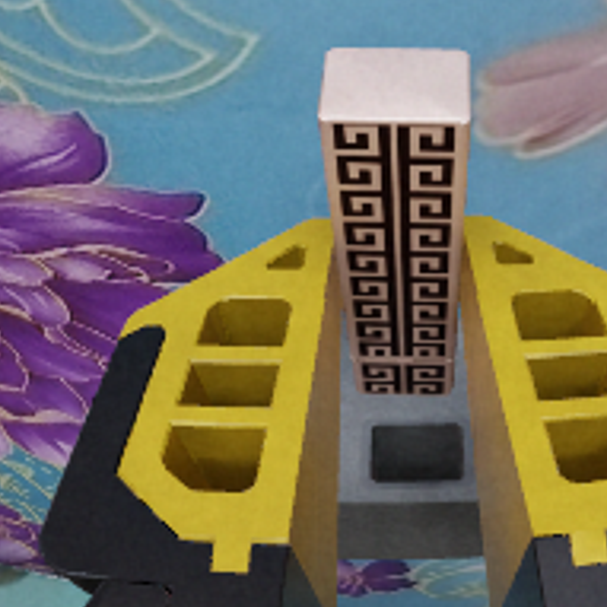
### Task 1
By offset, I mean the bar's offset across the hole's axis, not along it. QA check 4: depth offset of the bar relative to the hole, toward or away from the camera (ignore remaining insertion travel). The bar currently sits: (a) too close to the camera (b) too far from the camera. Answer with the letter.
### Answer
a
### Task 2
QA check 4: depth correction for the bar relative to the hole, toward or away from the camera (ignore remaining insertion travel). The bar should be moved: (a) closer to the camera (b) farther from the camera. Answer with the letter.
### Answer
b
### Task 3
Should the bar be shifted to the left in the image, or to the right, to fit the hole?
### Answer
It should be shifted to the right.
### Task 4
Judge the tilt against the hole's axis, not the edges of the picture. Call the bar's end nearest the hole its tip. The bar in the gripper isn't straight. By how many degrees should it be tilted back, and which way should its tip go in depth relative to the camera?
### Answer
9.8°, tip toward the camera
